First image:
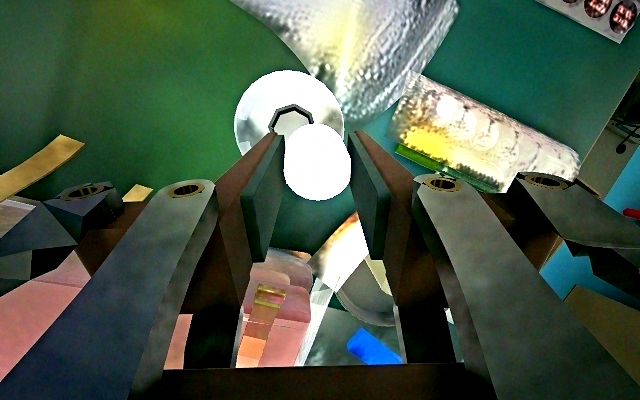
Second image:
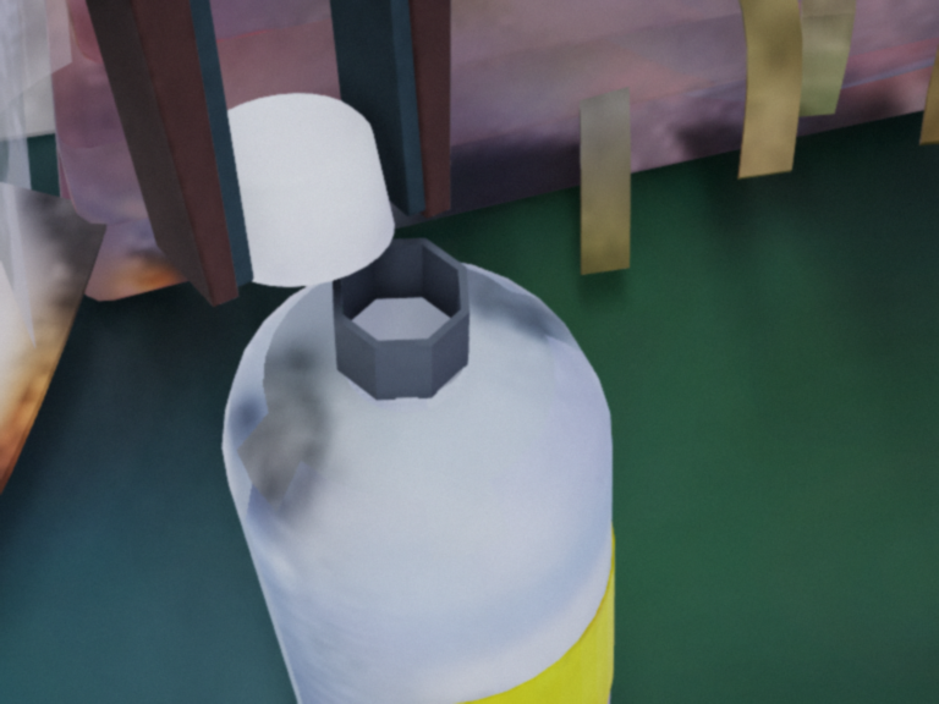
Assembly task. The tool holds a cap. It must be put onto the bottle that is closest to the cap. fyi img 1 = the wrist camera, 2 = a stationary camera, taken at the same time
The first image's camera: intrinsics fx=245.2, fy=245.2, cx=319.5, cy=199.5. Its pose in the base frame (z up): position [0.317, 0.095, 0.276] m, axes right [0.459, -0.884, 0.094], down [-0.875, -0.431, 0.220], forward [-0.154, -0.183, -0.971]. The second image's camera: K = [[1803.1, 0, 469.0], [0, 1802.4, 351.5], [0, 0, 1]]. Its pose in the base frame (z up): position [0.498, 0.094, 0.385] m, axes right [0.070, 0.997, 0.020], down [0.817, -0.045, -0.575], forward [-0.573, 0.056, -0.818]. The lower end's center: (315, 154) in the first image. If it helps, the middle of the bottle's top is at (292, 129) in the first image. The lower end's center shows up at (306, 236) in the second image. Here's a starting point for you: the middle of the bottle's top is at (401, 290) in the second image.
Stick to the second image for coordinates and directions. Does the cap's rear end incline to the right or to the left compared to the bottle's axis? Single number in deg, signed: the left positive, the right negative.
5
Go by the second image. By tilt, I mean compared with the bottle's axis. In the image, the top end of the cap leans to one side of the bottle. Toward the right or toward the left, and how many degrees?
Toward the left, 5°
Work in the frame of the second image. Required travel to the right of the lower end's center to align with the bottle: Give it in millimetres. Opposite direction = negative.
14.6
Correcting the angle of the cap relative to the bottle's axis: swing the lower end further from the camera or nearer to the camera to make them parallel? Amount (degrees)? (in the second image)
Further, 18°
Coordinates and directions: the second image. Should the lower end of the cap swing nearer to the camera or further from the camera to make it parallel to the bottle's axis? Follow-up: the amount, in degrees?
Further, 18°
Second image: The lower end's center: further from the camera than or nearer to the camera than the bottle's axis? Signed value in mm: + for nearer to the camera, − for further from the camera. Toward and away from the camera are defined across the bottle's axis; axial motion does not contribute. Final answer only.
-5.6
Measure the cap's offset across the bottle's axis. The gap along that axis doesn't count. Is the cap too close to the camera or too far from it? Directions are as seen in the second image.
Too far
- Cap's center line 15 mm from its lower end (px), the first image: (315, 167)
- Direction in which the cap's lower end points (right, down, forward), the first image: [-0.03, -0.52, 0.85]
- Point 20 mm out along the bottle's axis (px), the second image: (399, 212)
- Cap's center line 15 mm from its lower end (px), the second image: (292, 155)
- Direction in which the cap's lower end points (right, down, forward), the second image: [0.09, 0.80, 0.60]
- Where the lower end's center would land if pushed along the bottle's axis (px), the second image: (309, 268)
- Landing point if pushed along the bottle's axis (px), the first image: (314, 153)
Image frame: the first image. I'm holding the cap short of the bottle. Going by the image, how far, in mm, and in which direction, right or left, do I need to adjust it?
10.5 mm, left
